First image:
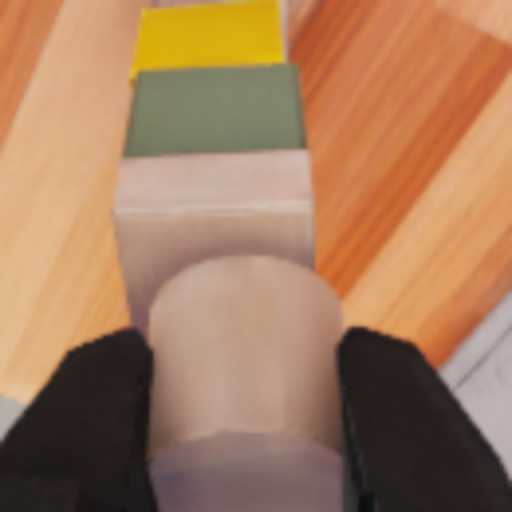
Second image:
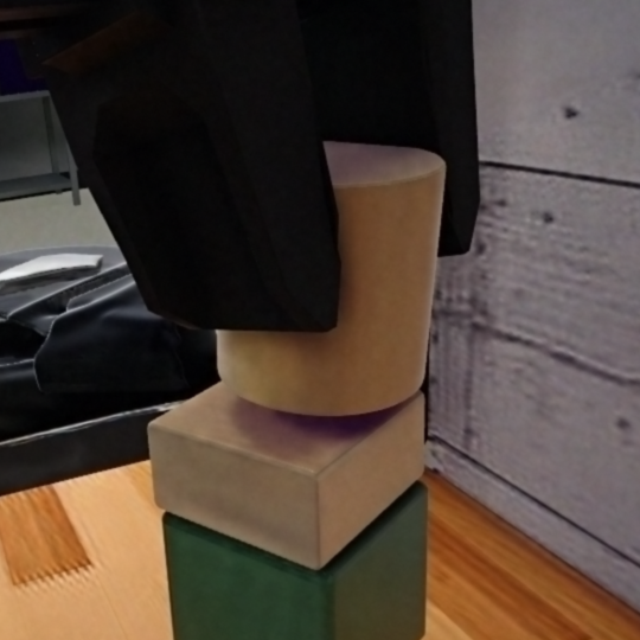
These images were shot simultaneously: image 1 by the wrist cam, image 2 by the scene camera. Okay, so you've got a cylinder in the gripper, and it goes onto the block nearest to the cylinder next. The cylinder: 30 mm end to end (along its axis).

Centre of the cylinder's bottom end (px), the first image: x=246, y=319
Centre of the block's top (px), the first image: x=218, y=284
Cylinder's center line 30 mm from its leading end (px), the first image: x=249, y=490
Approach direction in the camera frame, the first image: [-0.03, -0.51, 0.86]
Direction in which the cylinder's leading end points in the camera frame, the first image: [-0.03, -0.57, 0.82]
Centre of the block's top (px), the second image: x=285, y=404
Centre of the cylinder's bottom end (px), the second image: x=318, y=370
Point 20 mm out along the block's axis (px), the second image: x=279, y=272
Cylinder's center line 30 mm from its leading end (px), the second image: x=327, y=160
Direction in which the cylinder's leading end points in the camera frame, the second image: [0.05, 0.91, 0.42]
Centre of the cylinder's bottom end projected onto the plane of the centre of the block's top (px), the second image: x=319, y=399
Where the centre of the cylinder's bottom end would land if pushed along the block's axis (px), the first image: x=246, y=298

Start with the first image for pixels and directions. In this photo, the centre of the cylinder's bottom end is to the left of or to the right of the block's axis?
Right

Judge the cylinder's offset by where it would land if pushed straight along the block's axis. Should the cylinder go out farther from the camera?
No

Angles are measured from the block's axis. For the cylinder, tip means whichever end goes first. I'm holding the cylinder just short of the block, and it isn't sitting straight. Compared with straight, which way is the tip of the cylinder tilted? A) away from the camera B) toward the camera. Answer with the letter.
B

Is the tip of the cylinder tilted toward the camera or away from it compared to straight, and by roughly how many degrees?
Toward the camera, 4°
